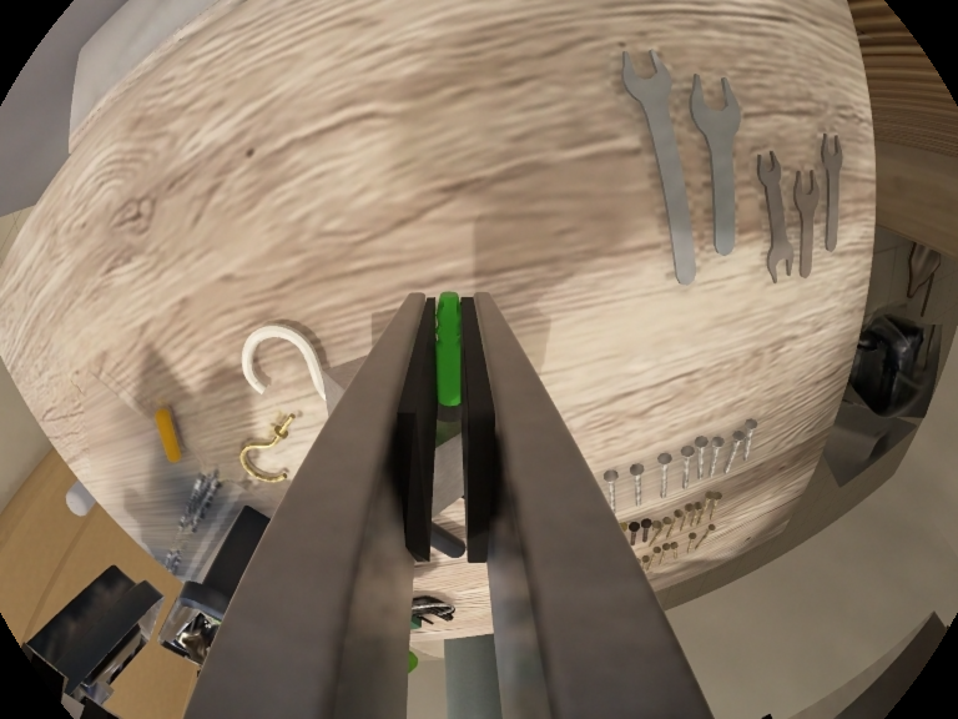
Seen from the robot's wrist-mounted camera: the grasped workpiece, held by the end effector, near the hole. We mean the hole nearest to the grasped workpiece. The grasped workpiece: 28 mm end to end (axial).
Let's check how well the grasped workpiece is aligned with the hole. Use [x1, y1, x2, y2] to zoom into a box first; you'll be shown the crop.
[350, 290, 540, 480]
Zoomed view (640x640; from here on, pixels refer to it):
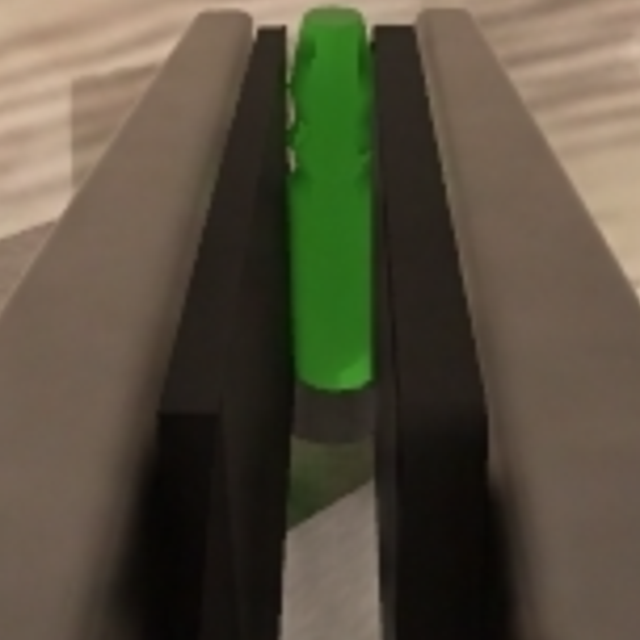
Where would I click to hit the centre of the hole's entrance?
(329, 408)
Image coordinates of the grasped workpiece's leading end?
(337, 364)
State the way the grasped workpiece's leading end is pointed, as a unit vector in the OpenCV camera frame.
[-0.03, 0.87, 0.50]
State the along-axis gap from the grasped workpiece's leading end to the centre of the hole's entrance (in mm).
4 mm
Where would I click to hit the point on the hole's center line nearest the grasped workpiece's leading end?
(332, 365)
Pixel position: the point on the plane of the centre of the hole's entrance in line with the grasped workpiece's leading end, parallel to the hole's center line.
(334, 407)
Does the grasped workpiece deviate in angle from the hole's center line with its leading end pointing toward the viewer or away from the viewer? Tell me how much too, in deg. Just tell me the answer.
away, 1°
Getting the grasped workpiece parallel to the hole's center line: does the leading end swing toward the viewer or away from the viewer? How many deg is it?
toward, 1°
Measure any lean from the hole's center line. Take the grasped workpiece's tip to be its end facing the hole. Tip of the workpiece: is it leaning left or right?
Right.
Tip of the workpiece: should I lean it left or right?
Left.
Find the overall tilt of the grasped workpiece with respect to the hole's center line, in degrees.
4°
